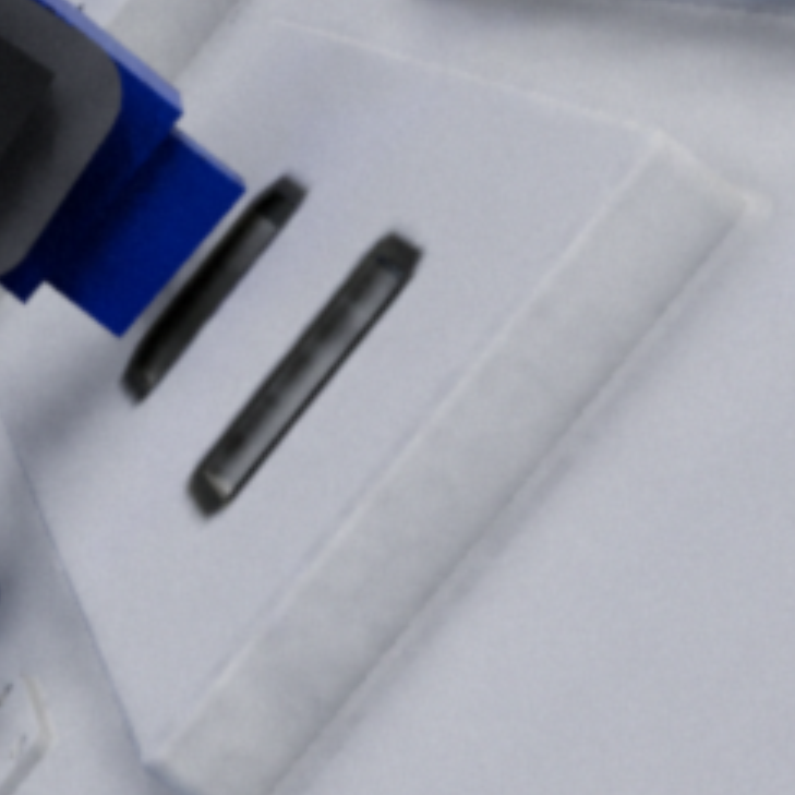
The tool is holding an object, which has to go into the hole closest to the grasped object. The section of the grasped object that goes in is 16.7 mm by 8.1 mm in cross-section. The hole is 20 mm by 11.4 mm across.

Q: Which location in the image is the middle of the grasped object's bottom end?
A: (182, 256)
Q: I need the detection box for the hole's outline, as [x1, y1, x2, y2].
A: [135, 192, 292, 388]
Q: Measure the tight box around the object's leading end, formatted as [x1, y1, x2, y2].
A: [120, 180, 246, 339]
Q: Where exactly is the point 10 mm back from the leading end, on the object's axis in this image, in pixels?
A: (91, 183)
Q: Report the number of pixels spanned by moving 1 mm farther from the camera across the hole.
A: 2.8
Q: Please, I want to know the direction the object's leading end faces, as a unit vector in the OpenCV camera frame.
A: [0.78, 0.62, 0.11]
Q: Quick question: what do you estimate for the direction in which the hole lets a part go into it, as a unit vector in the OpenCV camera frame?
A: [0.78, 0.60, 0.19]
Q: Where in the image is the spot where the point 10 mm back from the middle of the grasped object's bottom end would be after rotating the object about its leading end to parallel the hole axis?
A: (91, 185)
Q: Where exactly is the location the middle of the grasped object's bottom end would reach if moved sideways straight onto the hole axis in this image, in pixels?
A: (177, 259)
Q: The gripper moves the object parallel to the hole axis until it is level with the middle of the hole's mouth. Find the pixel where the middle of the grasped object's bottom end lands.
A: (214, 281)
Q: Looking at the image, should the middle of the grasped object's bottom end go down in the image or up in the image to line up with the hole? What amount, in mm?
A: 0 mm
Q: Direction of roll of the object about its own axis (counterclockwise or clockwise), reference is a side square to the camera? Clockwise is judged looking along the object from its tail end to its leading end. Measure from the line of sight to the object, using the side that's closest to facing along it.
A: clockwise
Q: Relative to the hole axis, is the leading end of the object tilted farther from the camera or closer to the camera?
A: closer
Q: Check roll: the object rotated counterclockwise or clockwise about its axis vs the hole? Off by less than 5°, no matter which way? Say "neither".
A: clockwise
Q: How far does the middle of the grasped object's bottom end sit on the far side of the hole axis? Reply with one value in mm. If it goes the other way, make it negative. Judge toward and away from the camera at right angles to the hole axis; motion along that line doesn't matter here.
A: -1
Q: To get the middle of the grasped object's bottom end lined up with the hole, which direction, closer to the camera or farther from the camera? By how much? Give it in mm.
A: 1 mm farther
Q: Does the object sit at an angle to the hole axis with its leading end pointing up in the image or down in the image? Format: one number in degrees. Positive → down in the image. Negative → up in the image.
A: 0
